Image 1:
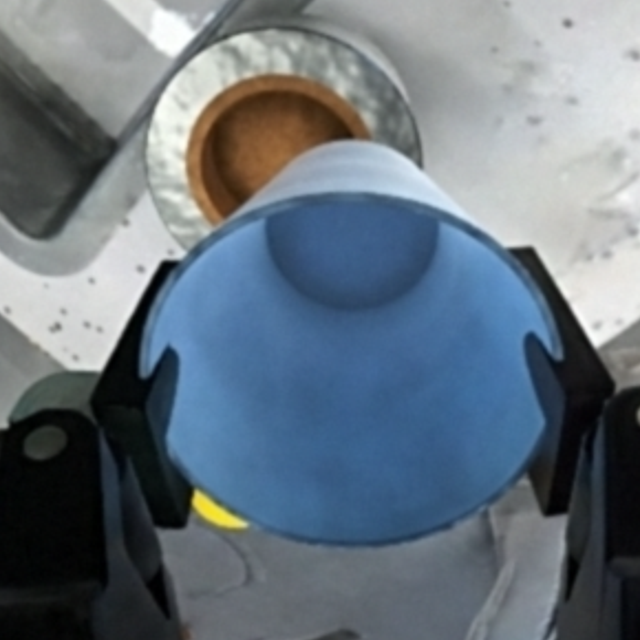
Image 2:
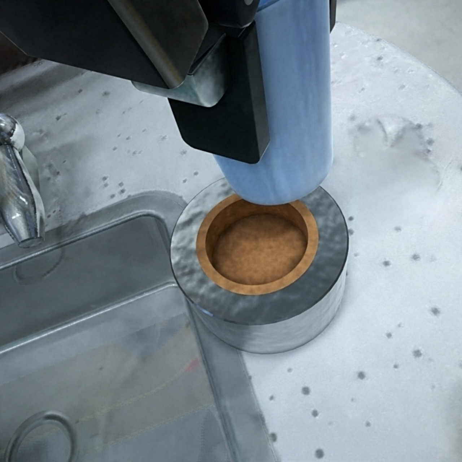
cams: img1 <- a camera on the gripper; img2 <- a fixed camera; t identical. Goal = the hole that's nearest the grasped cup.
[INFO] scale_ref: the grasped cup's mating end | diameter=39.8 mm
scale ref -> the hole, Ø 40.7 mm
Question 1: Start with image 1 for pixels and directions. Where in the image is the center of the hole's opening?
[279, 170]
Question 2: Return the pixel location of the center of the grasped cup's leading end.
[352, 228]
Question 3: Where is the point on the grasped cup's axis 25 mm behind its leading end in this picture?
[351, 270]
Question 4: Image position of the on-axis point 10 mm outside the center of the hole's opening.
[274, 184]
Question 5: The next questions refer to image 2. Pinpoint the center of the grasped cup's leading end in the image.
[279, 164]
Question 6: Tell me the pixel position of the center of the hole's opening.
[255, 237]
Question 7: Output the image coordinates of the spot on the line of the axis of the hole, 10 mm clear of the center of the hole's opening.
[252, 224]
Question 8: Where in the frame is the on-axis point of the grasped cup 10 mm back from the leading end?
[273, 144]
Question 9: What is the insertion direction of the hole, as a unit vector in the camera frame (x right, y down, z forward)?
[0.18, 0.52, 0.83]
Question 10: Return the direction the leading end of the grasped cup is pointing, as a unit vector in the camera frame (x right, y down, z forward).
[0.29, 0.57, 0.77]
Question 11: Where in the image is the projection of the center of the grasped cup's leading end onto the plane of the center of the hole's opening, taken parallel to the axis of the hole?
[284, 205]
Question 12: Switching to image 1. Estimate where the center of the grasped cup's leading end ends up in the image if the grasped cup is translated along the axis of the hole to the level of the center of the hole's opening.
[353, 185]
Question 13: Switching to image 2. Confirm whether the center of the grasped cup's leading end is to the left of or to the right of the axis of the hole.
Right
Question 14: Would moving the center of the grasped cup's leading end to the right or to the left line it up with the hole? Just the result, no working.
Left
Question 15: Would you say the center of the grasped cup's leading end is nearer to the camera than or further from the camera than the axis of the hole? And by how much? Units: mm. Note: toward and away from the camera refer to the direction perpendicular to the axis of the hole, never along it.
12.7 mm further
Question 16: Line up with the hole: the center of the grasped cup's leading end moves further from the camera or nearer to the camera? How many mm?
12.7 mm nearer
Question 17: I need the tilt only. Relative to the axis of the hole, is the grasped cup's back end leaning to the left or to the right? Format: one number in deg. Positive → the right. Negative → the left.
-6
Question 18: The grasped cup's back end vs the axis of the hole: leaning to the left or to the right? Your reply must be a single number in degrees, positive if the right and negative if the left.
-6
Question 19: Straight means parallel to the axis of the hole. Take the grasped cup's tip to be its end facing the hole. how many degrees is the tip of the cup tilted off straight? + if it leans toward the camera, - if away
+5°
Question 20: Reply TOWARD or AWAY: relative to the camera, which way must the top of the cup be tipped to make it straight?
TOWARD
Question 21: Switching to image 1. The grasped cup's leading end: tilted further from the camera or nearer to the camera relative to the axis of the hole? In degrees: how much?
8° further
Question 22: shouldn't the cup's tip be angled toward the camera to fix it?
yes
